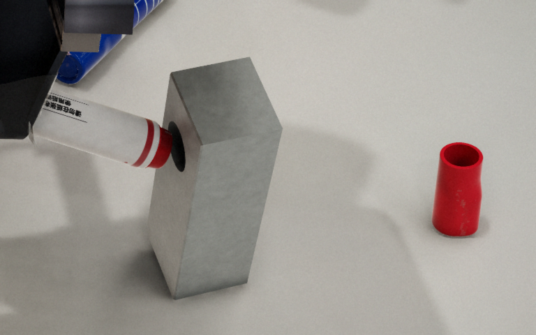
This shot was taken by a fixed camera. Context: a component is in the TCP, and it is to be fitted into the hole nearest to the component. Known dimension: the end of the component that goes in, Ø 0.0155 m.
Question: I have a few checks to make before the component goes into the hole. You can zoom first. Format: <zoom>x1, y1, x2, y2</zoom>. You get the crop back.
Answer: <zoom>20, 60, 220, 260</zoom>
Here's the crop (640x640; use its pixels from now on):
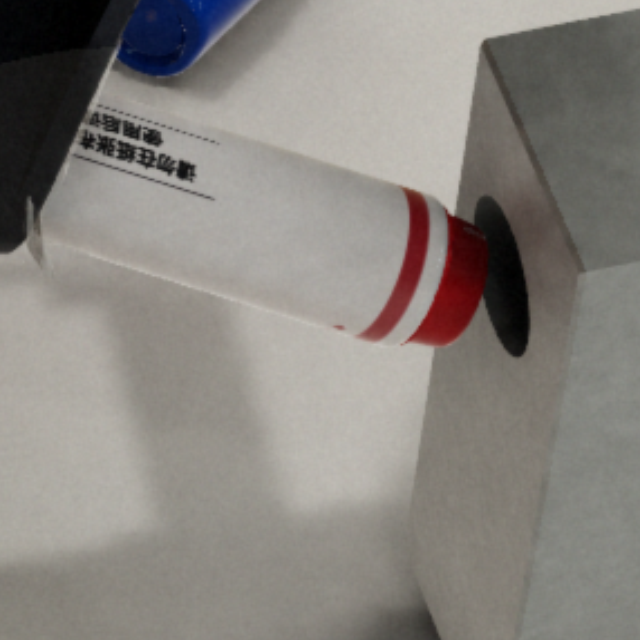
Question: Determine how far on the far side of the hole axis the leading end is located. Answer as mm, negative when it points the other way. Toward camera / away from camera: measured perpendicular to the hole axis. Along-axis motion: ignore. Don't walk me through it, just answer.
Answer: -0.2
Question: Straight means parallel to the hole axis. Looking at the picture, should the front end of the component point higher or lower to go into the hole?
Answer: higher
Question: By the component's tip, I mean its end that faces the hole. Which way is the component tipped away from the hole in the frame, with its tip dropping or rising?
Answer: dropping
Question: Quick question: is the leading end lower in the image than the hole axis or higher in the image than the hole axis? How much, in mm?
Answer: 0.1 mm lower
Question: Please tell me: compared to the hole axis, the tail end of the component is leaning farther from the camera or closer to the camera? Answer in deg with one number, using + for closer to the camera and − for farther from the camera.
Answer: 12
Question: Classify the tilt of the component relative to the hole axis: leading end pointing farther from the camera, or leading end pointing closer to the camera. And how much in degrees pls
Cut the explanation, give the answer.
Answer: 12 deg farther
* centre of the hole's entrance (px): (501, 276)
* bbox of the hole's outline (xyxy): [473, 195, 529, 357]
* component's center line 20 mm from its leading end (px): (279, 228)
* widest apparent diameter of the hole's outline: 166 px
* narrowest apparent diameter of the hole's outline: 45 px
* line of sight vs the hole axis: 74 deg
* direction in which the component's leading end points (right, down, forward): [0.85, 0.27, 0.45]
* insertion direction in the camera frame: [0.93, -0.20, 0.31]
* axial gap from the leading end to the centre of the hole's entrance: 4.1 mm
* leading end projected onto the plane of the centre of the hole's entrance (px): (502, 277)
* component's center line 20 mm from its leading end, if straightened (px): (265, 326)
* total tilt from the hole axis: 29 deg
